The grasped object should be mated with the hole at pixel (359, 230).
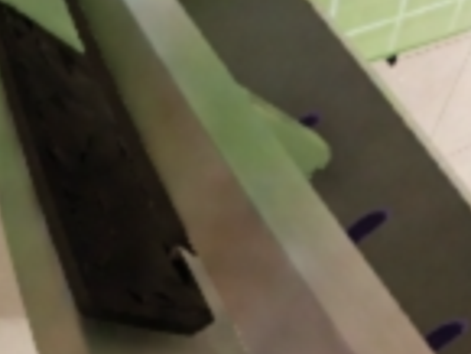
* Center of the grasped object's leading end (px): (315, 169)
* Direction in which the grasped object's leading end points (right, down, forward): [0.51, 0.39, 0.77]
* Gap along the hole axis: 18.5 mm
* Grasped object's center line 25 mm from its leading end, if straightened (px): (264, 141)
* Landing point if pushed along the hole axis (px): (344, 186)
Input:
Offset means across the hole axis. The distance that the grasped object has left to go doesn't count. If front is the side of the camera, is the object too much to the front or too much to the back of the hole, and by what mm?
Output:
Too much to the back, 9.6 mm.
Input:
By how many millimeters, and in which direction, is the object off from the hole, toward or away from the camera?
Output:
9.6 mm away from the camera
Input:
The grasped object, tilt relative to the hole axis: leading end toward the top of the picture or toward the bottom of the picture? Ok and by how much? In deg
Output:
2° down
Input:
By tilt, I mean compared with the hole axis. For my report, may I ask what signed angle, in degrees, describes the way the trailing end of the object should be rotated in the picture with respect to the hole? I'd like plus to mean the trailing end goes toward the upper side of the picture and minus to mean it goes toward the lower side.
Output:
-2°
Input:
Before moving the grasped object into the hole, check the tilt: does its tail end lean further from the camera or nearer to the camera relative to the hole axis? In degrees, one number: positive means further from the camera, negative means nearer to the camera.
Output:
3
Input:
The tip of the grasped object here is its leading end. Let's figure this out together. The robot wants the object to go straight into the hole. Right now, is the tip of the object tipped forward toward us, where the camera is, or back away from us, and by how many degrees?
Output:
Forward toward us, 3 degrees.
